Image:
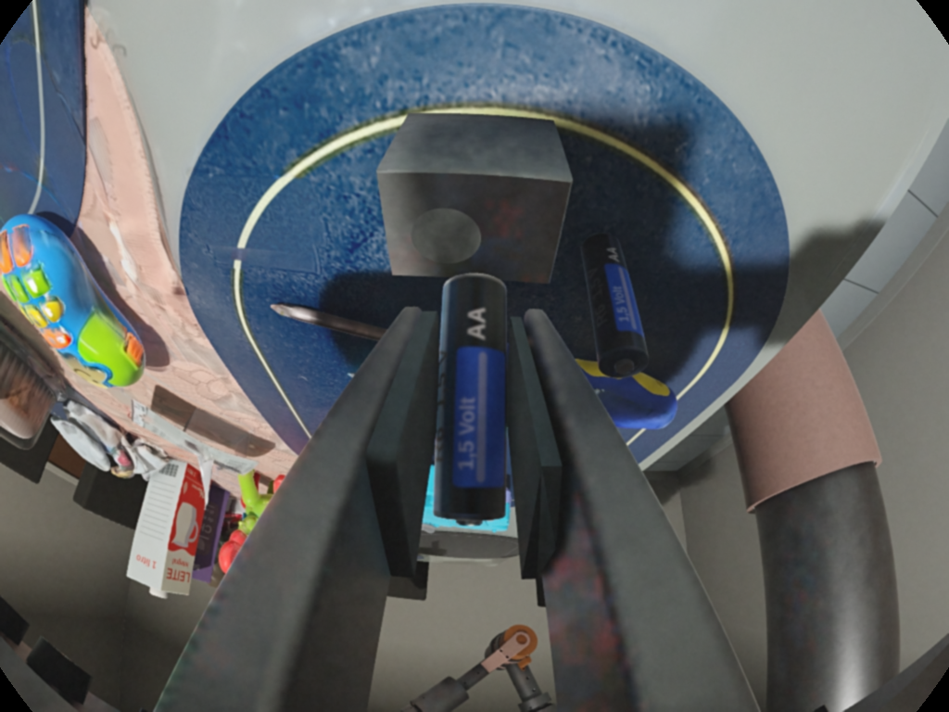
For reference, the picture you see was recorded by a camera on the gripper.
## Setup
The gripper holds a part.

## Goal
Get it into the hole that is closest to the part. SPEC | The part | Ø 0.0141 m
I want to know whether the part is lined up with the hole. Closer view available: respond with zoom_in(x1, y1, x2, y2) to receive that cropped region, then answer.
zoom_in(240, 140, 670, 570)
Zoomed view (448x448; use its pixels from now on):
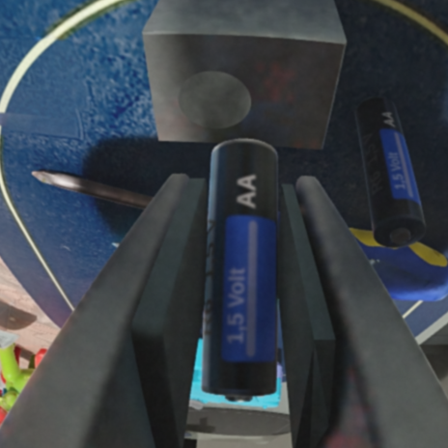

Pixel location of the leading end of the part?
(244, 152)

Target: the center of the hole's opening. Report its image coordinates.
(214, 101)

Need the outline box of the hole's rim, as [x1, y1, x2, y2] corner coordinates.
[177, 71, 250, 128]

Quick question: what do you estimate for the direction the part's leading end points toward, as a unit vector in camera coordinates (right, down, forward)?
[0.02, -0.95, 0.30]

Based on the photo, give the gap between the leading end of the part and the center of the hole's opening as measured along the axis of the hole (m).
0.0082 m

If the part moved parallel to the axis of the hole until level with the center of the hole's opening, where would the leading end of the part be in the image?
(246, 127)

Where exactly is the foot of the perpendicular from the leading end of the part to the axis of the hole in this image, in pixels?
(210, 125)

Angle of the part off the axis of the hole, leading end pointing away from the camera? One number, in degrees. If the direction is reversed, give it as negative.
-17.3

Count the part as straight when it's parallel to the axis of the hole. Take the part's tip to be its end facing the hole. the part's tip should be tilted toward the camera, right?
no

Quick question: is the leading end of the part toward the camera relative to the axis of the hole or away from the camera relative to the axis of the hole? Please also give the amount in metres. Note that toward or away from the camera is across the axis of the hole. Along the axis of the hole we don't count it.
Away, 0.0066 m

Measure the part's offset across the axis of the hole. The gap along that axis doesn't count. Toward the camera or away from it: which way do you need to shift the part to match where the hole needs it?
Toward

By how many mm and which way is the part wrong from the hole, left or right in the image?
7.8 mm right

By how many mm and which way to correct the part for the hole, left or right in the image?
7.8 mm left

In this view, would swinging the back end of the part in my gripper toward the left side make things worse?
No

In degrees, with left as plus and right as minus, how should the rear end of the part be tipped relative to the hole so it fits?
+3.6°

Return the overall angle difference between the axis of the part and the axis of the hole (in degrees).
17.7 deg
